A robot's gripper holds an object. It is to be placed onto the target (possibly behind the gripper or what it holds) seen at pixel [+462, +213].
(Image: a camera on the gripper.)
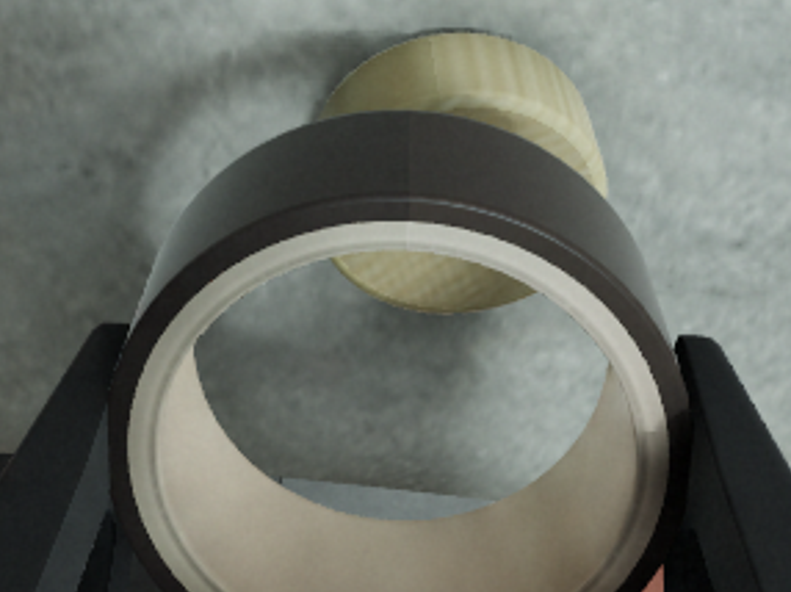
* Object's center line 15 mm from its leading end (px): (397, 448)

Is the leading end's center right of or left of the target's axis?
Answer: Left

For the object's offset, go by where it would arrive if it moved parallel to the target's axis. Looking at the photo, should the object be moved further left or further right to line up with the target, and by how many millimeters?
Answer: Further right, 8.1 mm
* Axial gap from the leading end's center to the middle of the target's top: 20.4 mm
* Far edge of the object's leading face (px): (426, 558)
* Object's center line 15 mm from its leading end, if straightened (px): (413, 482)
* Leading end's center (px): (399, 345)

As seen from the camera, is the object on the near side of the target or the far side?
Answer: near

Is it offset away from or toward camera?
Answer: Toward

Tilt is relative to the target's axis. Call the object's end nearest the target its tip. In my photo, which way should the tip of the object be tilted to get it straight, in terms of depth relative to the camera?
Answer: Toward the camera

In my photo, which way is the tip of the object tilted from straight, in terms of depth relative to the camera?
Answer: Away from the camera
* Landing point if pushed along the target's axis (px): (385, 198)

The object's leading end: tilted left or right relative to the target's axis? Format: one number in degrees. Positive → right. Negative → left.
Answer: +4

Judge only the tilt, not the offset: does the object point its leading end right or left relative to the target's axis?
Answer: Right
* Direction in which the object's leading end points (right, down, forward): [0.03, -0.29, 0.96]
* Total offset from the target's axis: 8.8 mm
